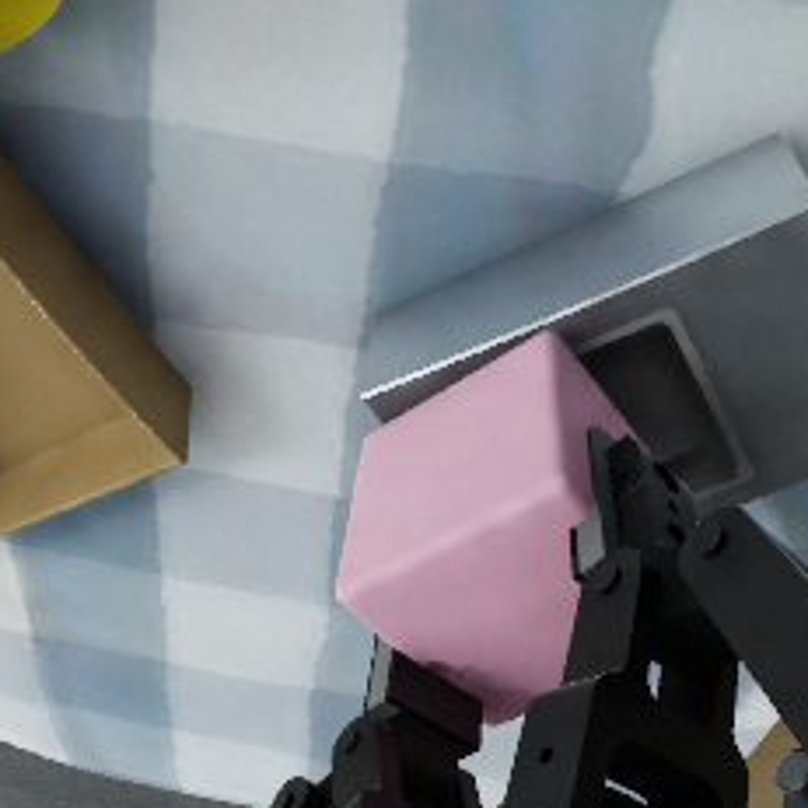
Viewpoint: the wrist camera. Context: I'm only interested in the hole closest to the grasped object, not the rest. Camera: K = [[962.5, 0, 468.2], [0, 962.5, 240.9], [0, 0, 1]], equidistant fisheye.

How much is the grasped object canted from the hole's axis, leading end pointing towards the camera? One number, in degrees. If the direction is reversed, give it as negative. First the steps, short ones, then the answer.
Leading end at [519, 457]
30 mm back along its center line: [521, 552]
If it were straight, that would be at [521, 562]
The difference has a component of 10.0 px closer to the camera
At about 3.29 px/mm, that's 10.0 / 3.29 = 3.0 mm
Its back end leans asin(3.0 / 30) = 6° that way, so its leading end points farther from the camera
Final answer: -6
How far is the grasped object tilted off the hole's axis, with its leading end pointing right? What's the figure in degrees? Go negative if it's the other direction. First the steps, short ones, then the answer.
Leading end at [519, 457]
30 mm back along its center line: [521, 552]
If it were straight, that would be at [521, 562]
The difference has a component of 1.6 px right
At about 5.18 px/mm, that's 1.6 / 5.18 = 0.3 mm
Its back end leans asin(0.3 / 30) = 1° that way, so its leading end points left
Final answer: -1
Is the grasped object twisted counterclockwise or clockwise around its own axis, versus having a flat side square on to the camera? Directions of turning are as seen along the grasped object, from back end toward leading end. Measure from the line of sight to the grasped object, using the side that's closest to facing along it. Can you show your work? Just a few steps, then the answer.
Across its leading end, its midline runs from [430, 505] to [614, 403]
Square to the camera, that would run from [407, 459] to [630, 453]
So it's rolled about 33° counterclockwise
Final answer: counterclockwise
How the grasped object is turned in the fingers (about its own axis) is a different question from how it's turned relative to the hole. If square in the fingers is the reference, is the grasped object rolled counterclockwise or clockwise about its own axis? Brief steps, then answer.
Across its leading end, its midline runs from [430, 505] to [614, 403]
Square in the fingers, that would run from [443, 516] to [602, 391]
So it's rolled about 10° clockwise
Final answer: clockwise
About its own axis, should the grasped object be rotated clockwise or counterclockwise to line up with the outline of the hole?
clockwise
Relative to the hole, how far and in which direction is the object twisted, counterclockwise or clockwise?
It's twisted 8° counterclockwise.
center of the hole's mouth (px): [601, 444]
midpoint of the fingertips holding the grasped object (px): [522, 548]
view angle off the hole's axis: 43°
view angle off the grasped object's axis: 38°
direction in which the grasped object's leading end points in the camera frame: [0.03, -0.42, 0.90]
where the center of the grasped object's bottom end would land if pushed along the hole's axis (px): [519, 445]
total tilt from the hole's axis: 6°
